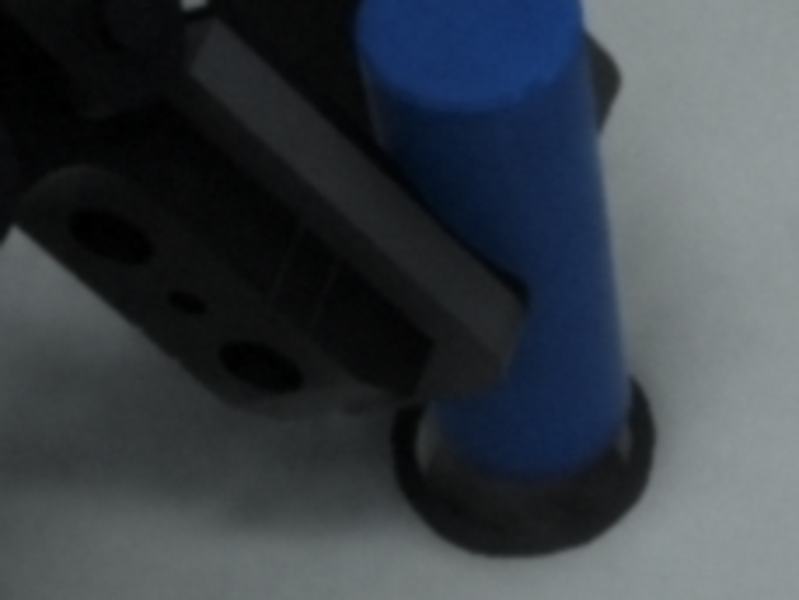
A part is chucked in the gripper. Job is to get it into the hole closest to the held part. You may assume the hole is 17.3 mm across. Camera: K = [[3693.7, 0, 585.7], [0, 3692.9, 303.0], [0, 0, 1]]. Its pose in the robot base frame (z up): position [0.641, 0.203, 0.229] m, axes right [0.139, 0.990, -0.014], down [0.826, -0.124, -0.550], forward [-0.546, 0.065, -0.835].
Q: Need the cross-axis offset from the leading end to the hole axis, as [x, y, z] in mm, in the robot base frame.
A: [1.7, -1.1, 0.0]

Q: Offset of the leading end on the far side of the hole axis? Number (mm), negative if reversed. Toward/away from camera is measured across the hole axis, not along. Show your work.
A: Leading end at (532, 403), hole at (523, 442)
Gap along the axis ≈ 3.2 mm
Pushed straight in, it lands at (533, 423)
Its miss has a component of 18.4 px away from the camera
Scale that way ≈ 10.44 px/mm
Offset = 18.4 / 10.44 = 1.8 mm
Final answer: 1.8

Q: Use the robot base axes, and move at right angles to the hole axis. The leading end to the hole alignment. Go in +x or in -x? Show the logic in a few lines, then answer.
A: Move right ≈ -0.9 mm, along [0.09, 1.00, 0.00]
Move away from the camera ≈ -1.8 mm, along [-1.00, 0.09, 0.00]
x: -0.9 × 0.09 + -1.8 × -1.0 = 1.7 mm
Final answer: +x

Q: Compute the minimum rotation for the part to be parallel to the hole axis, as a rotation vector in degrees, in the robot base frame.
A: [-3, 2, 0]

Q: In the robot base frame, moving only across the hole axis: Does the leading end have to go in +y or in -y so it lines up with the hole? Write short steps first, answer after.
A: Move right ≈ -0.9 mm, along [0.09, 1.00, 0.00]
Move away from the camera ≈ -1.8 mm, along [-1.00, 0.09, 0.00]
y: -0.9 × 1.0 + -1.8 × 0.09 = -1.1 mm
Final answer: -y

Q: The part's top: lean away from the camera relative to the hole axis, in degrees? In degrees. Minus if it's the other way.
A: 1

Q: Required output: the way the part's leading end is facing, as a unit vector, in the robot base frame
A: [0.03, 0.06, -1.00]

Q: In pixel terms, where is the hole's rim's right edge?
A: (631, 437)

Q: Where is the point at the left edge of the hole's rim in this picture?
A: (415, 448)

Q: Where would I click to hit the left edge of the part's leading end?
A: (434, 411)

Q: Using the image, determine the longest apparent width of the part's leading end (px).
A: 197 px

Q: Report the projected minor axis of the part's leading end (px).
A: 164 px

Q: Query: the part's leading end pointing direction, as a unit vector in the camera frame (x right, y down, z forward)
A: [0.08, 0.56, 0.82]

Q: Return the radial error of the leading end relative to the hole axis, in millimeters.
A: 2.0 mm
